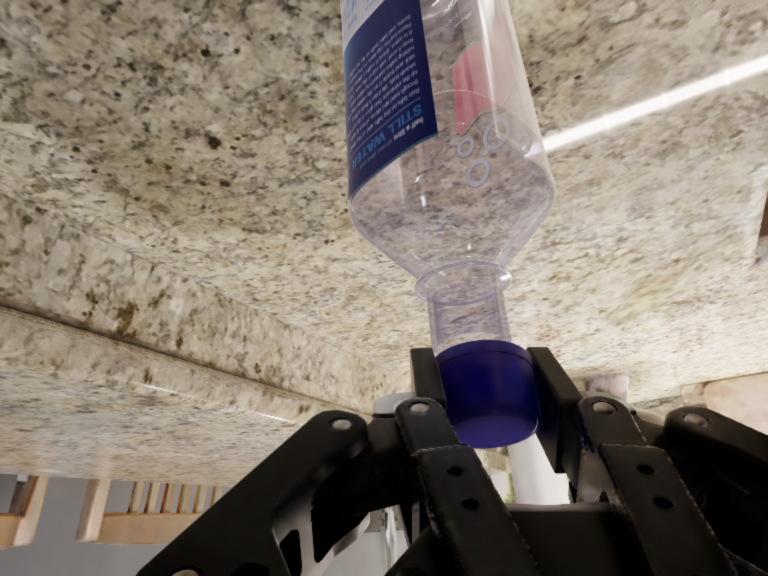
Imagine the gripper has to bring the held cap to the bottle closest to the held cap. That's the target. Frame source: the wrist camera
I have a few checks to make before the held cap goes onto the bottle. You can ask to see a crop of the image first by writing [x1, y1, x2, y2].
[420, 290, 610, 480]
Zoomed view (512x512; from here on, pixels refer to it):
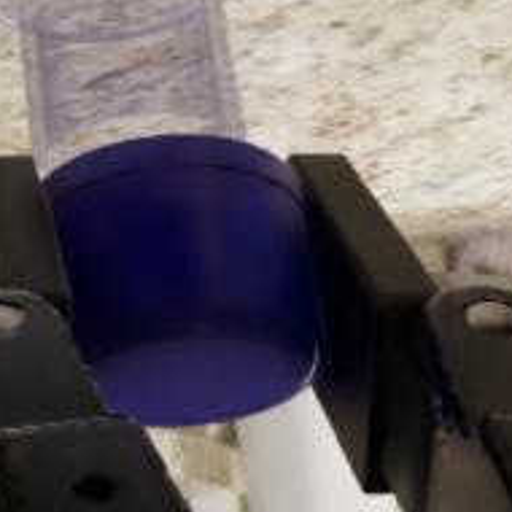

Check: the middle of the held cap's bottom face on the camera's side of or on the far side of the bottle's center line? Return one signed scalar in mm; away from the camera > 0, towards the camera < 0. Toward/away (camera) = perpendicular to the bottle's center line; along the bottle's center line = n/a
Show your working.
Leading end at (160, 202), bottle at (138, 147)
Gap along the axis ≈ 6.4 mm
Pushed straight on, it lands at (153, 150)
Its miss has a component of 4.5 px away from the camera
Scale that way ≈ 2.7 px/mm
Offset = 4.5 / 2.7 = 1.7 mm
Answer: 1.7

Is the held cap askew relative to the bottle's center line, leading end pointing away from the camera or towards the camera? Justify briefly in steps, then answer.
If it were straight, the held cap would be seen about 74° from end-on
It's seen about 62° from end-on
Its rear end leans 74 - 62 = 12° towards the camera, so its leading end points away from the camera
Answer: Away

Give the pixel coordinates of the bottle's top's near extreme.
(132, 110)

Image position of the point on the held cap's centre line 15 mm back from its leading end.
(177, 324)

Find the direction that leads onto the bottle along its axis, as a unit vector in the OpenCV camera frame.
[-0.06, -0.90, 0.43]

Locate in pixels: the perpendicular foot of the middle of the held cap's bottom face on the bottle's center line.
(146, 200)

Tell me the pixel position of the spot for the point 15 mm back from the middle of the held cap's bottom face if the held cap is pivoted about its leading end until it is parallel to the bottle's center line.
(180, 332)
